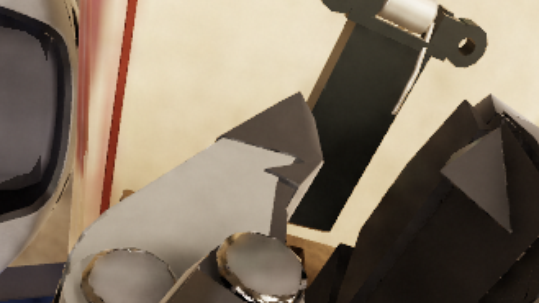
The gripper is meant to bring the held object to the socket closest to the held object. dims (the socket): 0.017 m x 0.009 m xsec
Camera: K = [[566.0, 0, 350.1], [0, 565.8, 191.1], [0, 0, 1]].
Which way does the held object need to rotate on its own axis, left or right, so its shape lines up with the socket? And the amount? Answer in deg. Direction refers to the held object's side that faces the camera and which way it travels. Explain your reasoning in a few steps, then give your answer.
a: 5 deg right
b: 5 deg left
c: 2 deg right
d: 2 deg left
Across its leading end, its midline runs from [254, 210] to [322, 227]
Matched to the socket, that would run from [253, 208] to [323, 229]
So it's rolled about 5° right
Answer: b
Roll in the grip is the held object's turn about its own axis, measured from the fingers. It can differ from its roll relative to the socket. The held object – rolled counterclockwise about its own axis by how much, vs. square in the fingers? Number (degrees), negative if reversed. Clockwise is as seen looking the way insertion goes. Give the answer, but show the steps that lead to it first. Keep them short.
Across its leading end, its midline runs from [254, 210] to [322, 227]
Square in the fingers, that would run from [253, 206] to [323, 231]
So it's rolled about 10° counterclockwise
Answer: 10
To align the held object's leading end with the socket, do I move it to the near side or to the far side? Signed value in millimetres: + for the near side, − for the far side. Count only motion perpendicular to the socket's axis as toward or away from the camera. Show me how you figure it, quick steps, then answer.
Leading end at [289, 219], socket at [267, 253]
Gap along the axis ≈ 10.2 mm
Pushed straight in, it lands at [269, 254]
Its miss has a component of 0.3 px to the far side
Scale that way ≈ 3.15 px/mm
Offset = 0.3 / 3.15 = 0.1 mm
Answer: 0.1
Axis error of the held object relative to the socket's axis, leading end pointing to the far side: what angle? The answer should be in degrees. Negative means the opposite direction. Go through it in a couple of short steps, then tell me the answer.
If it were straight, the held object would be seen about 54° from end-on
It's seen about 59° from end-on
Its back end leans 59 - 54 = 5° to the far side, so its leading end points to the near side
Answer: -5
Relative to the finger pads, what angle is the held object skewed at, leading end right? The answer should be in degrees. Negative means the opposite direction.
0
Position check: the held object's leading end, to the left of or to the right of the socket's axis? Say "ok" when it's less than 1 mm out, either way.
ok
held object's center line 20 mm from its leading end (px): [334, 135]
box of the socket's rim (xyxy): [227, 228, 307, 279]
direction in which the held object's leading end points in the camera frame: [-0.45, 0.78, 0.43]
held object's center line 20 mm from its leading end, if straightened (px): [335, 140]
